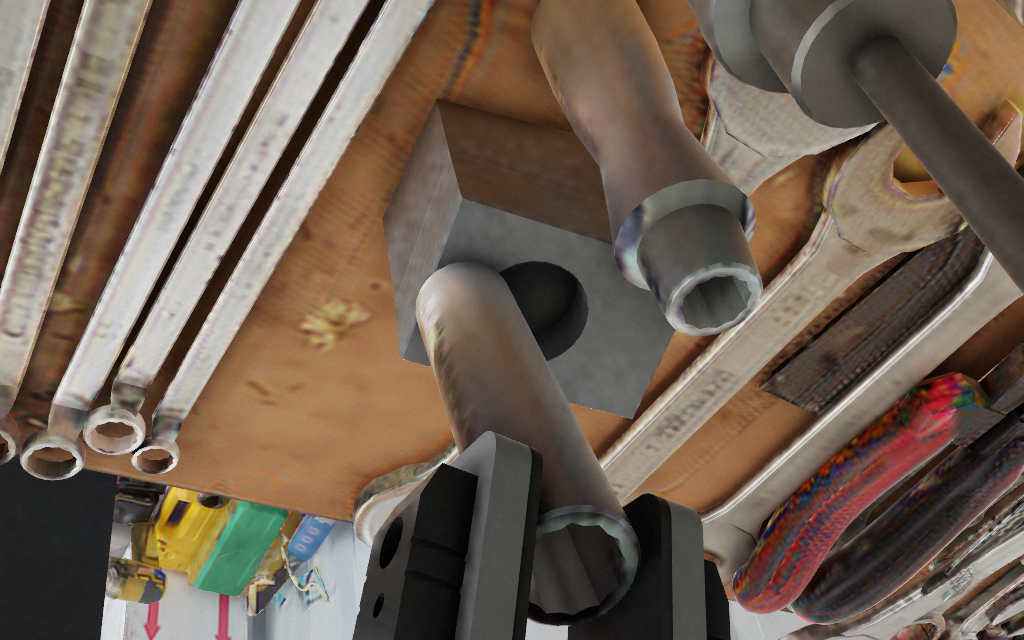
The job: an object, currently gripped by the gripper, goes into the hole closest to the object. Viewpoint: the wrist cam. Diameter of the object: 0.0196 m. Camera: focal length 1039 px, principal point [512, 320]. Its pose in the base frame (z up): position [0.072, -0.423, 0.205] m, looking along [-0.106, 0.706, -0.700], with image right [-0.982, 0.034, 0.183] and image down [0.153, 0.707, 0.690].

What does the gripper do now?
Swing the object's rear end 4 degrees left and 3 degrees away from the camera, pivoting on its leading end. Move the object 12.8 mm right and 6.3 mm away from the camera. Then push it straight in.
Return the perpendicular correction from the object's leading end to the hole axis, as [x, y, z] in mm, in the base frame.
[-13.6, 4.0, 1.7]
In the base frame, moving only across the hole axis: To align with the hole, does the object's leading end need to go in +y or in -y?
+y
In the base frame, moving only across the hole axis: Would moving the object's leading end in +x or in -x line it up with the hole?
-x
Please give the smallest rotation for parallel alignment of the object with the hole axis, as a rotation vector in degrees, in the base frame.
[-4, 4, 1]
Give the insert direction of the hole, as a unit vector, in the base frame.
[-0.03, 0.30, -0.96]
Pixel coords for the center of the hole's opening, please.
[531, 314]
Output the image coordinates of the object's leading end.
[464, 307]
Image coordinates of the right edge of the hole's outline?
[587, 298]
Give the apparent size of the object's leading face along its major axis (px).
98 px
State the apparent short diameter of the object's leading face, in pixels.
89 px
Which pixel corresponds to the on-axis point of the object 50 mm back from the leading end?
[513, 426]
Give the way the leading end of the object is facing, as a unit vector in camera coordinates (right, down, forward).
[-0.20, -0.38, 0.90]
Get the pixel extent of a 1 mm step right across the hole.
4.9
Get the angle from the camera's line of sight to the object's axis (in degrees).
24 degrees
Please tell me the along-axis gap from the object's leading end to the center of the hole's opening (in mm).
1.5 mm
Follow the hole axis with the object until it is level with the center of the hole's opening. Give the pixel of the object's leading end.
[463, 304]
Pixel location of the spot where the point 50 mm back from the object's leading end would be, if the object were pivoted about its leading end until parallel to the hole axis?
[494, 447]
